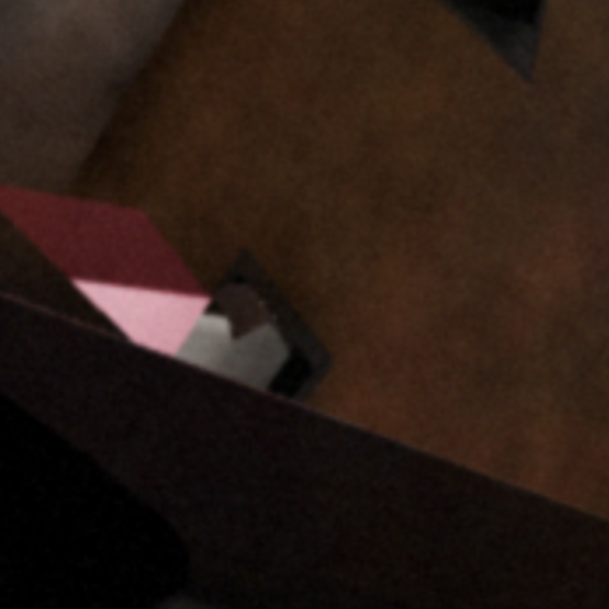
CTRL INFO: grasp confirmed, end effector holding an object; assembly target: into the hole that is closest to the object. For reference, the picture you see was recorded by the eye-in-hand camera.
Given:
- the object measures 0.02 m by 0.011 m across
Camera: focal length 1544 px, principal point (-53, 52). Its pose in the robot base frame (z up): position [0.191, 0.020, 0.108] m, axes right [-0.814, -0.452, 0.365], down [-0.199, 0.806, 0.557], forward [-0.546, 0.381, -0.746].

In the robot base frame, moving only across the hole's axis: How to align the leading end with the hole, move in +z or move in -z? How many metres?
-z, 0.0027 m
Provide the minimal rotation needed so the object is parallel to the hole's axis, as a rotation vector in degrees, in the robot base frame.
[0, 1, 0]
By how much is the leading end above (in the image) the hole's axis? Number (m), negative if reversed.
0.0041
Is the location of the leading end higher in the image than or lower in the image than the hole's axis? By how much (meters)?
higher, 0.0041 m
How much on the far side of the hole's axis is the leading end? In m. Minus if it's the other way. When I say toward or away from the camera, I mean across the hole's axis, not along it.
-0.0071
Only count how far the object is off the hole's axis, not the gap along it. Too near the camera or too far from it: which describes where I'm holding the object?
Too near the camera.
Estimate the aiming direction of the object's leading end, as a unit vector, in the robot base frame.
[-1.00, 0.00, -0.02]
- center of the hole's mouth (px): (211, 407)
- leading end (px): (255, 364)
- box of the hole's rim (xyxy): [121, 271, 314, 545]
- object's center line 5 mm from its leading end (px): (213, 360)
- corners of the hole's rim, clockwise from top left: (239, 271), (314, 369), (183, 545), (121, 441)
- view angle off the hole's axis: 45°
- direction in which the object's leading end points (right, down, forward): [0.81, 0.19, 0.56]
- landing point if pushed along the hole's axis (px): (273, 366)
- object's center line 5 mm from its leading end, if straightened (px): (213, 359)
